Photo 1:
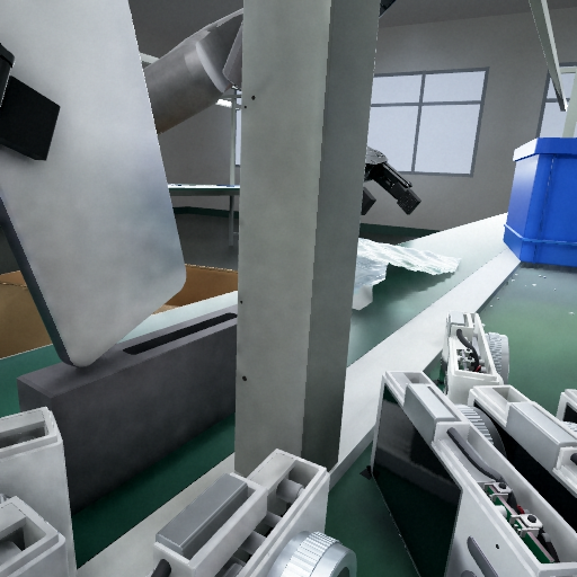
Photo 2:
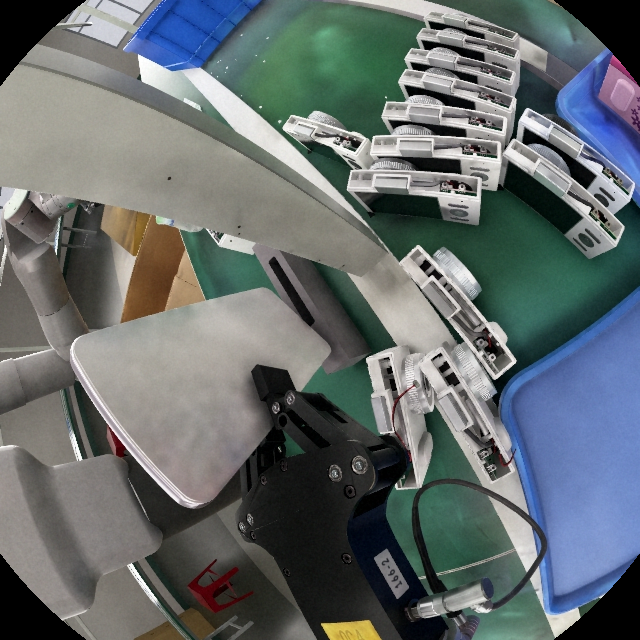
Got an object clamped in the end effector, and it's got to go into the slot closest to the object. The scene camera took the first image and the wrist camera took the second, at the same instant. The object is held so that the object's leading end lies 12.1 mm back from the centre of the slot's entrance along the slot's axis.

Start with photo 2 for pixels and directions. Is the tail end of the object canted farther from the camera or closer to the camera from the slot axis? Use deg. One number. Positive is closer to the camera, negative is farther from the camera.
+14

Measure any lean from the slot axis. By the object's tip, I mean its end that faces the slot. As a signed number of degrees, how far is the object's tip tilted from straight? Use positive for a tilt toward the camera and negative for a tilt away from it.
-14°

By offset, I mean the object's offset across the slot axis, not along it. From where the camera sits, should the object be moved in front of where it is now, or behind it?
behind

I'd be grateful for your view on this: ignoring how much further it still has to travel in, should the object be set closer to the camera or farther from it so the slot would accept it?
farther

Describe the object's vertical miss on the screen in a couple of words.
Too far down

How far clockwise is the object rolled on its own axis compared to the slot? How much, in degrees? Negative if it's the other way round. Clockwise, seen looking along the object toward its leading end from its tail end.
-9

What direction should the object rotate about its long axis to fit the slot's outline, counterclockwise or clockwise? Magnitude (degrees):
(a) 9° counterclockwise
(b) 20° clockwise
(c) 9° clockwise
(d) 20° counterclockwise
c

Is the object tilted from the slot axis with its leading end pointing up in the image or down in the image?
up

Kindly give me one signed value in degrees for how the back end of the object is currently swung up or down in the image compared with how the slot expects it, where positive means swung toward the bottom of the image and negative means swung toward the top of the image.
+11°
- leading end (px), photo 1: (135, 322)
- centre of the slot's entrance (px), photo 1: (188, 330)
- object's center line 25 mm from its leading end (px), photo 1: (121, 277)
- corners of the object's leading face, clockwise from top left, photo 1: (71, 366), (173, 285), (185, 288), (86, 371)
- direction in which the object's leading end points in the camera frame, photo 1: [0.06, 0.85, 0.52]
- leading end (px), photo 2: (296, 319)
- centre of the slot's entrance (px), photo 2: (289, 289)
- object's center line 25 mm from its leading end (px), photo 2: (284, 327)
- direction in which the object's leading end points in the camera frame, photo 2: [0.28, -0.21, 0.94]
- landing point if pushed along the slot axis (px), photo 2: (304, 319)
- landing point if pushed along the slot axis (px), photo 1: (136, 346)

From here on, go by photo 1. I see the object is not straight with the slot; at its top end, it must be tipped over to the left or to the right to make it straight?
It must be tipped to the right.

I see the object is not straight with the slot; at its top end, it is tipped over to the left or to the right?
It is tipped to the left.
